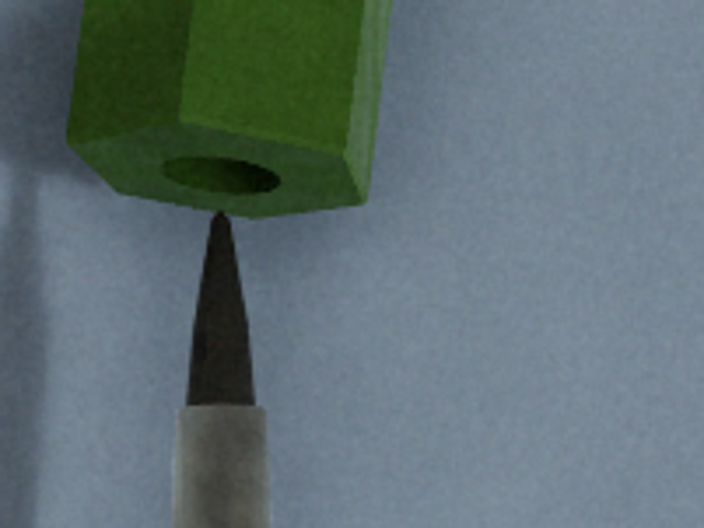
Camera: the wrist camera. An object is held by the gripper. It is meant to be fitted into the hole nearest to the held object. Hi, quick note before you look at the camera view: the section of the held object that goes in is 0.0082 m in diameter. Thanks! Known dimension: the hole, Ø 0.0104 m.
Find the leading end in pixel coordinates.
(220, 208)
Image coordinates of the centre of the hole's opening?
(220, 176)
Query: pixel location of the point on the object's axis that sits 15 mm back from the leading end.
(221, 388)
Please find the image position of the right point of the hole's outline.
(281, 183)
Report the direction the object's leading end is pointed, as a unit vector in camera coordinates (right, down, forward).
[0.00, -1.00, 0.08]
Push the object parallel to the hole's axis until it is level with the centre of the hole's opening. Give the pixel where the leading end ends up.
(226, 161)
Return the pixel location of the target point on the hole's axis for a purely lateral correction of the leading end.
(214, 221)
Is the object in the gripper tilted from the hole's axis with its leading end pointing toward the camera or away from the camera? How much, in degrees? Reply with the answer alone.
Away, 1 deg
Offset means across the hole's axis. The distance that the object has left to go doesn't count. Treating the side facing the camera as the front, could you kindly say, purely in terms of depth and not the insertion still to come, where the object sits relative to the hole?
In front of it
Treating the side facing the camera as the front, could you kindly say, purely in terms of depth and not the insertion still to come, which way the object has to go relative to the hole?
Toward the back
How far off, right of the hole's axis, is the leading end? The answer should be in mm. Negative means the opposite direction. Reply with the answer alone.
0.3
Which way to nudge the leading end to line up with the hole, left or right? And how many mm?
Left, 0.3 mm
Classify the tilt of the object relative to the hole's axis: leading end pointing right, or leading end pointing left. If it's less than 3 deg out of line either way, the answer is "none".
Left
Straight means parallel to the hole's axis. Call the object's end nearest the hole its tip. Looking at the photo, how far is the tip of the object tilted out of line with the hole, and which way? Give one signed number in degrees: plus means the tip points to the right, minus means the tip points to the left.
-7°
